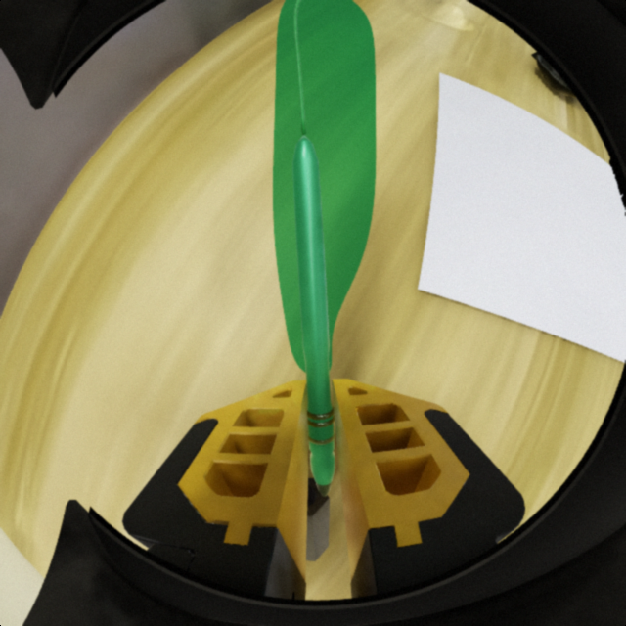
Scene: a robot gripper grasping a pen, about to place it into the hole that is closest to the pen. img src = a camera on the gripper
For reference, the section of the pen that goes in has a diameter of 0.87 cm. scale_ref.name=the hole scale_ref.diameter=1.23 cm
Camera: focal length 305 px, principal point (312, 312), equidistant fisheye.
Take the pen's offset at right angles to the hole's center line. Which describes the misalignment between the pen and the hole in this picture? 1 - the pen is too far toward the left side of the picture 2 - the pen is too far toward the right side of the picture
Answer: 2
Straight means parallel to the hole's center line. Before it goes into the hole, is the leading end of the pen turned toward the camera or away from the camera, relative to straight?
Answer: toward
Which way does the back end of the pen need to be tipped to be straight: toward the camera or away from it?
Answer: The back end needs to be tipped toward the camera.
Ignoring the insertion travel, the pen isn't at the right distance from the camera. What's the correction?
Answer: Move it farther from the camera.
